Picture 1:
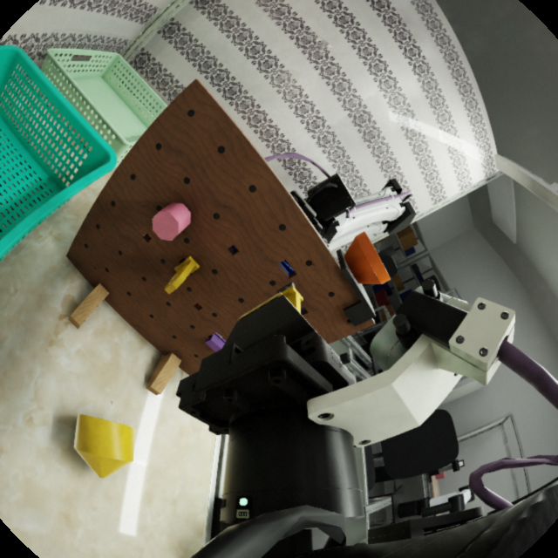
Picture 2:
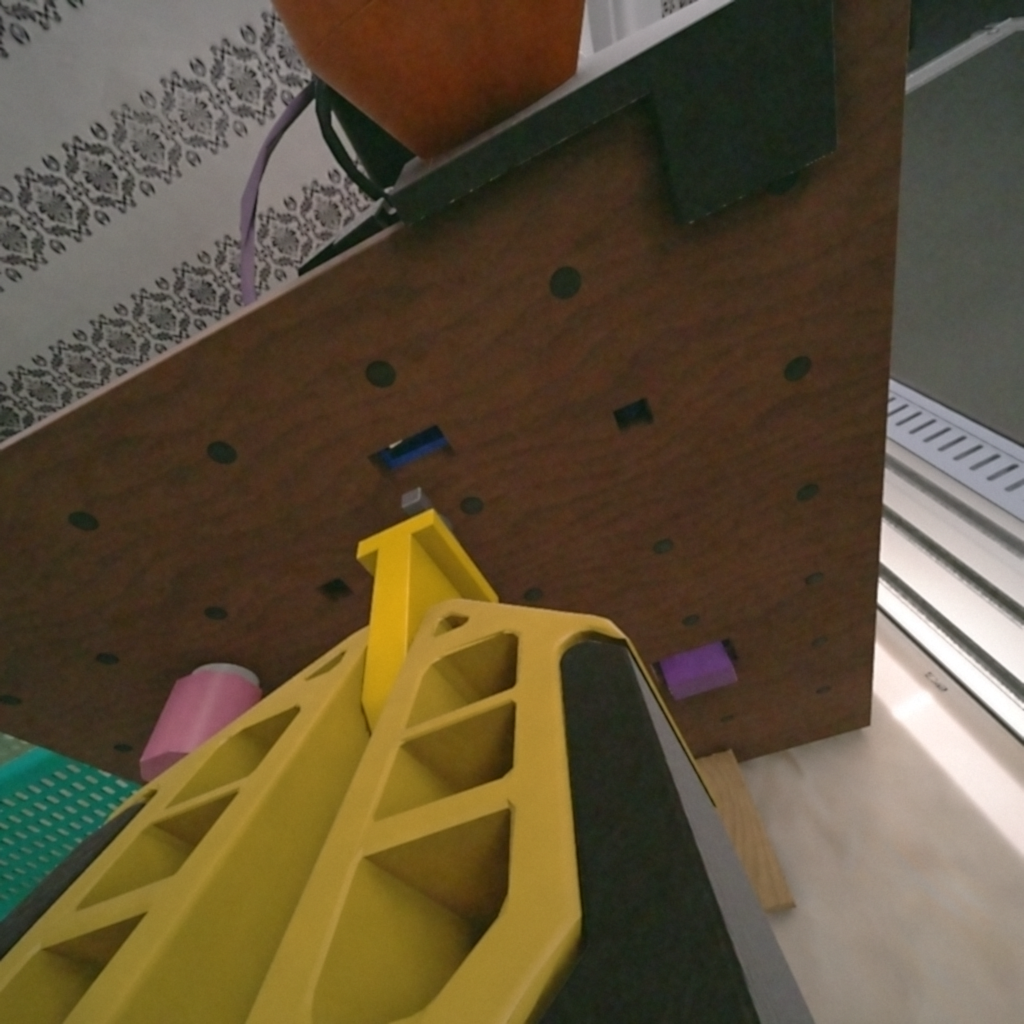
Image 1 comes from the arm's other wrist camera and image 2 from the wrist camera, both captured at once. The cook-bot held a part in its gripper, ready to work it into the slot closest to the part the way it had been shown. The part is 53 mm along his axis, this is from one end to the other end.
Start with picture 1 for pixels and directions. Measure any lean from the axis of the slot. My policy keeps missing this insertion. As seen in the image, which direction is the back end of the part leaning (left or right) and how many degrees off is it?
Right, 4 degrees

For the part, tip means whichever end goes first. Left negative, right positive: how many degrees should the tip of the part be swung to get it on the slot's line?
4°

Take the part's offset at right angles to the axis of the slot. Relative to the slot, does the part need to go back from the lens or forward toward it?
Forward toward the lens, 4.4 mm.

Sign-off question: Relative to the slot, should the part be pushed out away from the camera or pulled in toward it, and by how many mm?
In toward the camera, 4.4 mm

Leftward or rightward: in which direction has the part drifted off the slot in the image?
Rightward

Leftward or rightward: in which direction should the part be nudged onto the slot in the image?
Leftward

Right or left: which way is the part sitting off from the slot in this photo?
right
